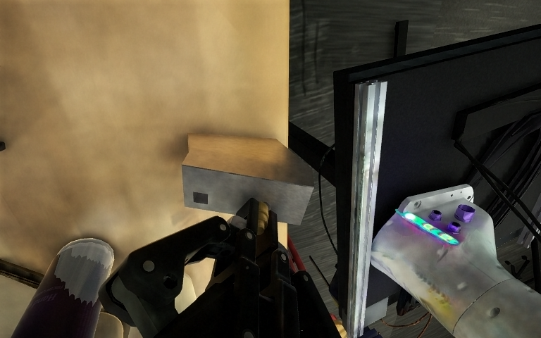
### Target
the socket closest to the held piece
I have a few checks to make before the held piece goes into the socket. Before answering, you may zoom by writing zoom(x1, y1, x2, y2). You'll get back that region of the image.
zoom(200, 160, 300, 260)
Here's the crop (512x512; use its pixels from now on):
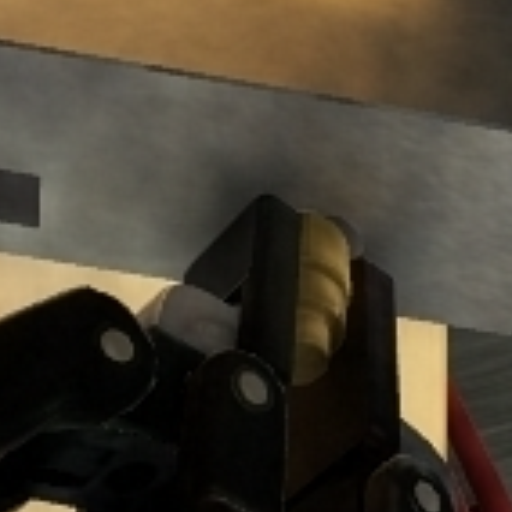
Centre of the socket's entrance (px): x=310, y=247
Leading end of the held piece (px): x=297, y=251
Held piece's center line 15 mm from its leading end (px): x=297, y=317
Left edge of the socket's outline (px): x=257, y=240
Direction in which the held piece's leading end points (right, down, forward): [-0.05, -0.48, 0.88]
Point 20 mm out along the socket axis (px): x=296, y=350
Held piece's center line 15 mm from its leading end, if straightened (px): x=286, y=328

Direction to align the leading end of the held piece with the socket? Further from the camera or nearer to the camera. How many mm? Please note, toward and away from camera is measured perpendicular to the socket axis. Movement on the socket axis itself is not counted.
Further, 0.7 mm

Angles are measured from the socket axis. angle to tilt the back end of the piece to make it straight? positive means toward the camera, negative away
-9°

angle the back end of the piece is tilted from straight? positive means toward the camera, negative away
+9°
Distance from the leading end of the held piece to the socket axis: 2.0 mm
